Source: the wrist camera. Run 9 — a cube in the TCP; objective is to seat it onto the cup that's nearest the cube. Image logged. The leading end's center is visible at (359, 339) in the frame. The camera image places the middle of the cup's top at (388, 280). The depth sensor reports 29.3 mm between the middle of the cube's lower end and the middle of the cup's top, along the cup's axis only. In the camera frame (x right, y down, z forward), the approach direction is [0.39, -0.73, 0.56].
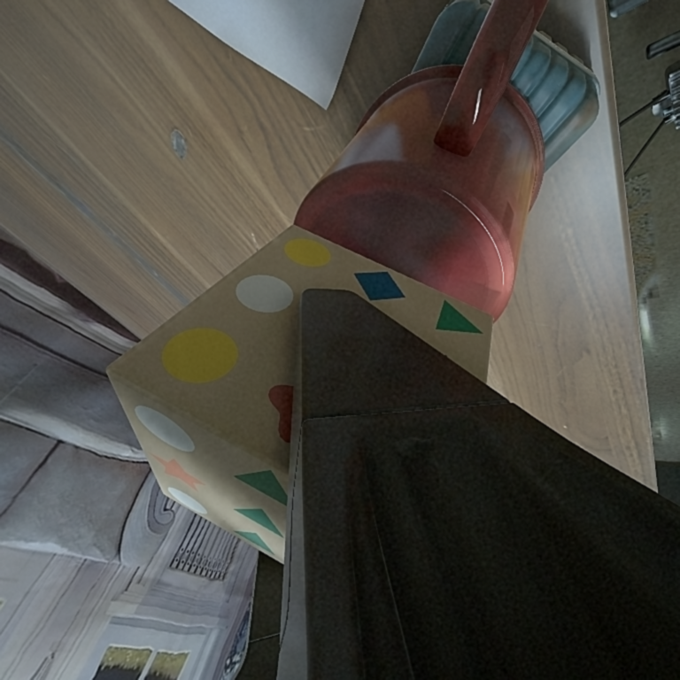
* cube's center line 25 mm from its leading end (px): (326, 398)
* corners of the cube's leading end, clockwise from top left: (292, 221), (496, 314), (406, 424), (272, 355)
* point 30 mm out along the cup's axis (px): (359, 341)
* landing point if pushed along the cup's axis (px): (387, 281)
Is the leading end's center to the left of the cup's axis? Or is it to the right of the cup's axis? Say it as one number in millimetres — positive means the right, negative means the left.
0
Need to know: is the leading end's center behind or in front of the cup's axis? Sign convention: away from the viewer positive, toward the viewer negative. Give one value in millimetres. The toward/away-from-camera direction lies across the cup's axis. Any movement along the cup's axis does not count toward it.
0
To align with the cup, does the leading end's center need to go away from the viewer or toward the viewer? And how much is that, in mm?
0 mm
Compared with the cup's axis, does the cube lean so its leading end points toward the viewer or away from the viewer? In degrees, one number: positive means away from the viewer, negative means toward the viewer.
+10
